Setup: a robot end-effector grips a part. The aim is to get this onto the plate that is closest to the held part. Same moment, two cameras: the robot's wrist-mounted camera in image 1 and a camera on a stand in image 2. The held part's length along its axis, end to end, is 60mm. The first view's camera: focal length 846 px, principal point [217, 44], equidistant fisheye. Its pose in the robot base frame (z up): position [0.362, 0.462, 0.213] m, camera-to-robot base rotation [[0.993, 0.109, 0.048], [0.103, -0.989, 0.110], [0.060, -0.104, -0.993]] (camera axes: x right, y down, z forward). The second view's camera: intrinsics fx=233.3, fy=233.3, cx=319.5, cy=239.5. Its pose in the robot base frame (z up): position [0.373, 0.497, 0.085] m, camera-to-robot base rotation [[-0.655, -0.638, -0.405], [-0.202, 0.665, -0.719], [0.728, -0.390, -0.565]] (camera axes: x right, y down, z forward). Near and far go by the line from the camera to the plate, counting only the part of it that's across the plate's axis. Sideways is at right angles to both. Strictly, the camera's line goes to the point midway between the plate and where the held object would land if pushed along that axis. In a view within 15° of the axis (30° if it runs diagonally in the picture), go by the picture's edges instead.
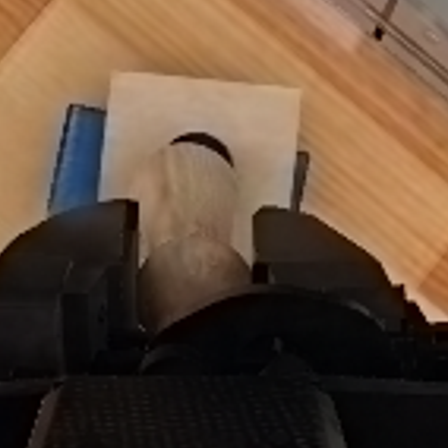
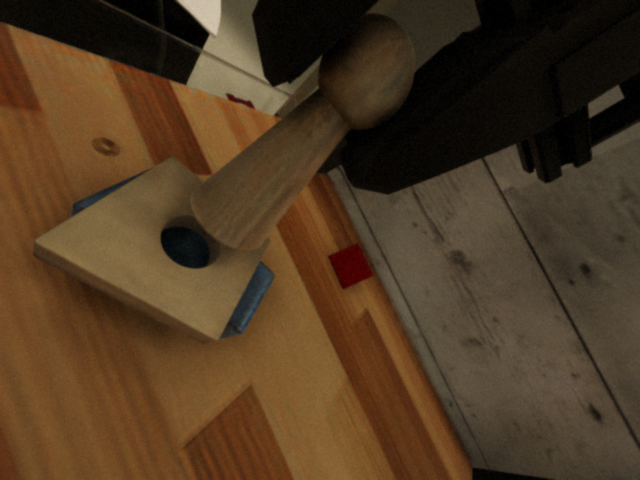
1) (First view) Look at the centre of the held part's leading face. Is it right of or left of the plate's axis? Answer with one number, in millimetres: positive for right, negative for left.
-3

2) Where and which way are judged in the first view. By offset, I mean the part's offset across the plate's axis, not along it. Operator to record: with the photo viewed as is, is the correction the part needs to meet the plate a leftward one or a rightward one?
Rightward

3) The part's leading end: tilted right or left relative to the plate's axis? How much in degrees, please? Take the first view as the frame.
Left, 1 deg

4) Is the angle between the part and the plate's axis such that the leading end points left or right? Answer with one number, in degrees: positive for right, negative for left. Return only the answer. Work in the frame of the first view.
-1

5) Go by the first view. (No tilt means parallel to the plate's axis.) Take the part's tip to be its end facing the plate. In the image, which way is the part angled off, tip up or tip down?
Tip up

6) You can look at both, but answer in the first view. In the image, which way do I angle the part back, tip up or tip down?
Tip down

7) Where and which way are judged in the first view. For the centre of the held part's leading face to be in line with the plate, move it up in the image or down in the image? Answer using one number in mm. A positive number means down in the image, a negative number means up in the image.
-5

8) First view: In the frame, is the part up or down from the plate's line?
It's down from the line in the frame.
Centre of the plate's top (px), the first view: [198, 170]
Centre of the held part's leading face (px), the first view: [184, 194]
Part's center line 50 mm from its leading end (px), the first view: [194, 295]
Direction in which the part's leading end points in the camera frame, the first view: [-0.07, -0.16, 0.99]
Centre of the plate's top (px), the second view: [193, 240]
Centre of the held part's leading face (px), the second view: [229, 218]
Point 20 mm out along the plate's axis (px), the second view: [225, 210]
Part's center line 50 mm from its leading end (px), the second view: [363, 78]
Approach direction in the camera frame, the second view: [-0.73, 0.39, 0.56]
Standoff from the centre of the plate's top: 13 mm
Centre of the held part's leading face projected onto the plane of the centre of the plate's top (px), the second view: [210, 235]
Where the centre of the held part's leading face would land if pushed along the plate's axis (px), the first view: [183, 190]

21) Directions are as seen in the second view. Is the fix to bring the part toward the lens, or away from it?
Toward the lens, 5 mm.

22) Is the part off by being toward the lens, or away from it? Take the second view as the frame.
Away from the lens, 5 mm.
